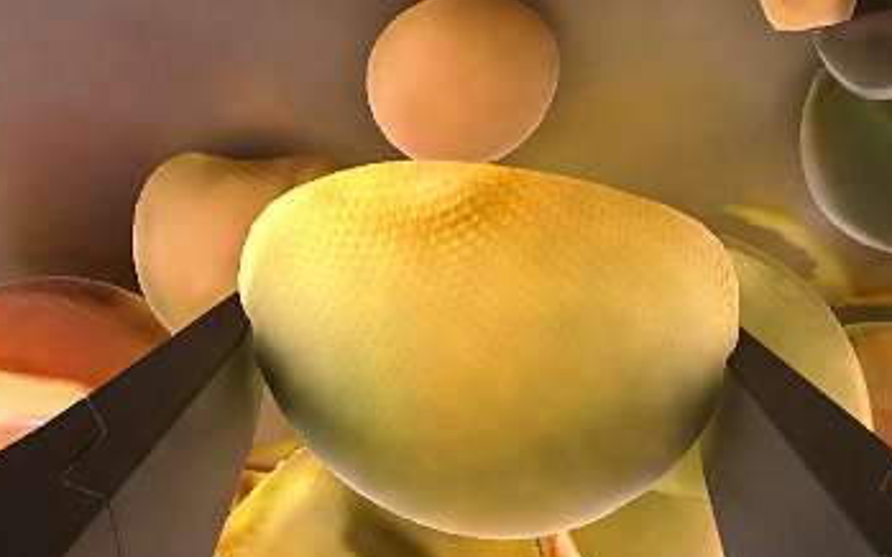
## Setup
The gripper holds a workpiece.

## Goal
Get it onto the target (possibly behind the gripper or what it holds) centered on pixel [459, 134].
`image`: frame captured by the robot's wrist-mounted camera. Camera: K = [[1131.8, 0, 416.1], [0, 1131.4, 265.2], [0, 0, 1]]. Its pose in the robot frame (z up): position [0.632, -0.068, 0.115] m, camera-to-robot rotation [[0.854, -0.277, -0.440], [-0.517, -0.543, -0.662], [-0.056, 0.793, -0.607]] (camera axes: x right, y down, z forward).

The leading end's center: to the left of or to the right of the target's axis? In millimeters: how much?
Right, 4 mm
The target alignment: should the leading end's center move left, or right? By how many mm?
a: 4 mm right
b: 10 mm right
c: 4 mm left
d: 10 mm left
c
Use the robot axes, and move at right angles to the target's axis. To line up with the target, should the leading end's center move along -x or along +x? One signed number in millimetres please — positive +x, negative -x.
-7
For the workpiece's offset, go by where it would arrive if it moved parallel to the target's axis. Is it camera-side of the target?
Yes.
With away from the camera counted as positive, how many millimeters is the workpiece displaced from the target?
-6 mm
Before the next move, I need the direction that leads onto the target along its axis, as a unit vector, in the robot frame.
[0.00, 0.00, -1.00]
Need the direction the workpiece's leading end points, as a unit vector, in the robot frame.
[0.04, 0.05, -1.00]
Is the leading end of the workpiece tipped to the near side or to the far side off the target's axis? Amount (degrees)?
Near side, 4°
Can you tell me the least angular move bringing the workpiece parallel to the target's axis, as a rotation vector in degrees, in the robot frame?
[-3, 3, 0]
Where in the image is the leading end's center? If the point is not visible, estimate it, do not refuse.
(483, 293)
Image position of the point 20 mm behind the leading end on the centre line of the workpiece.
(477, 431)
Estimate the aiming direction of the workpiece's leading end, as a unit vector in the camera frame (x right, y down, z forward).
[0.07, -0.83, 0.55]
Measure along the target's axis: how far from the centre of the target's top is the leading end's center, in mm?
35 mm
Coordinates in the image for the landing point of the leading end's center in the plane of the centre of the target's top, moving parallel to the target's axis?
(487, 106)
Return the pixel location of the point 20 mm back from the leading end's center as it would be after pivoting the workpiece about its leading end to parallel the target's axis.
(479, 426)
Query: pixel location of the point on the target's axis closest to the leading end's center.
(450, 318)
